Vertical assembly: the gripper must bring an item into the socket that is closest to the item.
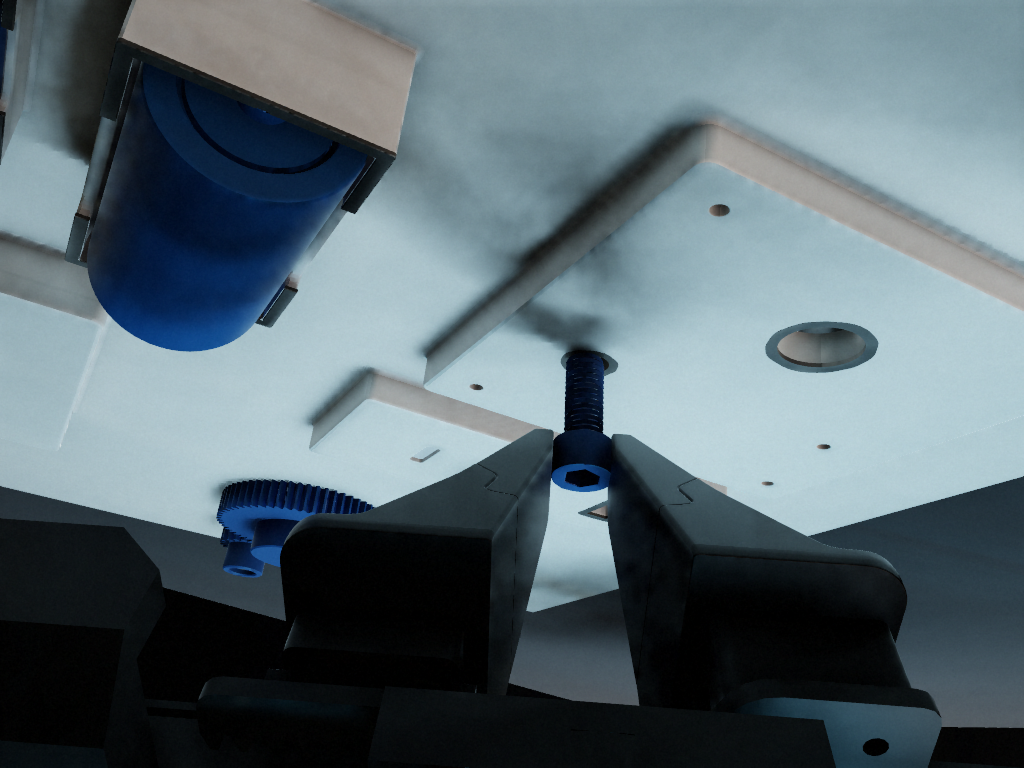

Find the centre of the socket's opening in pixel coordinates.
[589, 363]
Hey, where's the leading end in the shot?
[585, 363]
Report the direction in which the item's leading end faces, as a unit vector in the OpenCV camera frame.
[0.06, -0.84, 0.53]
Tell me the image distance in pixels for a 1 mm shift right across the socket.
4.5
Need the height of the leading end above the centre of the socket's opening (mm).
1.8 mm
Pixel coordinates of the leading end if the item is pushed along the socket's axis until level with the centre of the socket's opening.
[585, 355]
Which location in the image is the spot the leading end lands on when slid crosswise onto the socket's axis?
[588, 371]
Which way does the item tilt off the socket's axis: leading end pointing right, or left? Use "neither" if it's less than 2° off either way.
Left
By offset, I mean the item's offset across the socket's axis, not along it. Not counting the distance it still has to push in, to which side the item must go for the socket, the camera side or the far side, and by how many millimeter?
To the far side, 3.8 mm.
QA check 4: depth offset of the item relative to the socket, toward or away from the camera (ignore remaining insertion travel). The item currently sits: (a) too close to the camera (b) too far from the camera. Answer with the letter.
a
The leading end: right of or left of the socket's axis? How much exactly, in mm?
Left, 0.9 mm
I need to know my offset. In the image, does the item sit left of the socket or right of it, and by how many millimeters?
Left of it, 0.9 mm
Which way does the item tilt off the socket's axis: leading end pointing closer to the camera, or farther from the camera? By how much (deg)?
Farther, 7°
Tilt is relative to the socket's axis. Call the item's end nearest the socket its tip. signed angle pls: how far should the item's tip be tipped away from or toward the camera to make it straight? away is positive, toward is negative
-7°
